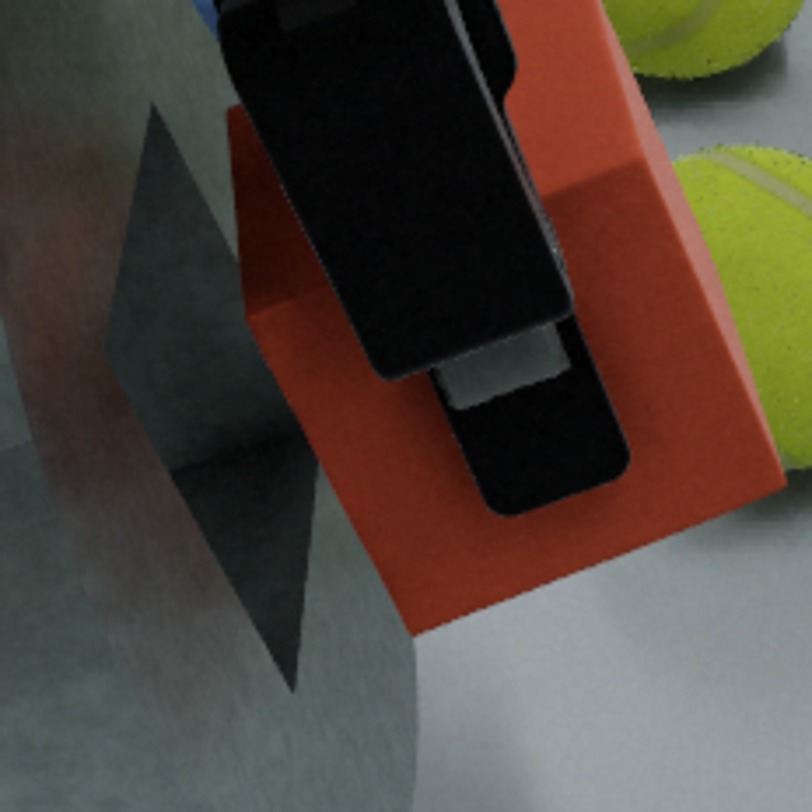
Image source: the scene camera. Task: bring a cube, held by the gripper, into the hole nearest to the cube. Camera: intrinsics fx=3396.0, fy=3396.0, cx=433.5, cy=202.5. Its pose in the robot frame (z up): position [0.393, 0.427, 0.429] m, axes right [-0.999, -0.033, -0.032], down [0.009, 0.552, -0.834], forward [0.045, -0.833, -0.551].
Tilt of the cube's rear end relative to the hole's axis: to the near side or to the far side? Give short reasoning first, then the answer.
If it were straight, the cube would be seen about 74° from end-on
It's seen about 81° from end-on
Its rear end leans 81 - 74 = 7° to the far side, so its leading end points to the near side
=> far side
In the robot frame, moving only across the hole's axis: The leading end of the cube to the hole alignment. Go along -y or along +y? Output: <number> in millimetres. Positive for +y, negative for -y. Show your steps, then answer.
Move toward the bottom of the picture ≈ -0.8 mm, along [-0.29, 0.55, -0.79]
Move to the far side ≈ 0.9 mm, along [-0.19, -0.84, -0.51]
y: -0.8 × 0.55 + 0.9 × -0.84 = -1.2 mm
=> -1.2
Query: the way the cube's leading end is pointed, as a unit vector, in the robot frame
[0.93, 0.14, -0.34]
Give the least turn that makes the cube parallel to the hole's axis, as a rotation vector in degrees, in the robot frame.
[-3, 0, -8]
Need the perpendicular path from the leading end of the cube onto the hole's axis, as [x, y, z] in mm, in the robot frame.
[0.1, -1.2, 0.2]
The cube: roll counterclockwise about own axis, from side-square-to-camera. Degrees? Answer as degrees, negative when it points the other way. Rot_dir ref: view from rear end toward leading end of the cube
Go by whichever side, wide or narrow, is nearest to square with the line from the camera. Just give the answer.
31
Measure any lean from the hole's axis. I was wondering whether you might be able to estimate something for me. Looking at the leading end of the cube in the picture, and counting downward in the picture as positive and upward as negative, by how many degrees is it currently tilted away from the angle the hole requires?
+4°
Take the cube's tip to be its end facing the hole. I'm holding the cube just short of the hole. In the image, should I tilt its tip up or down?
Up
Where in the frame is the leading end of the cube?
(315, 368)
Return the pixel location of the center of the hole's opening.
(221, 391)
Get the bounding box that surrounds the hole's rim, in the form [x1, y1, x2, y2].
[101, 99, 322, 697]
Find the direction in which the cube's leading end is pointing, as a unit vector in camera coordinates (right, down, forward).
[-0.92, 0.37, 0.11]
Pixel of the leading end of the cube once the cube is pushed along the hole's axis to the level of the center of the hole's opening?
(221, 397)
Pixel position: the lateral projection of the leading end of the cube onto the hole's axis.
(315, 362)
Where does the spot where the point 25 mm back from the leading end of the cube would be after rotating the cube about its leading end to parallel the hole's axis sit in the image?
(470, 319)
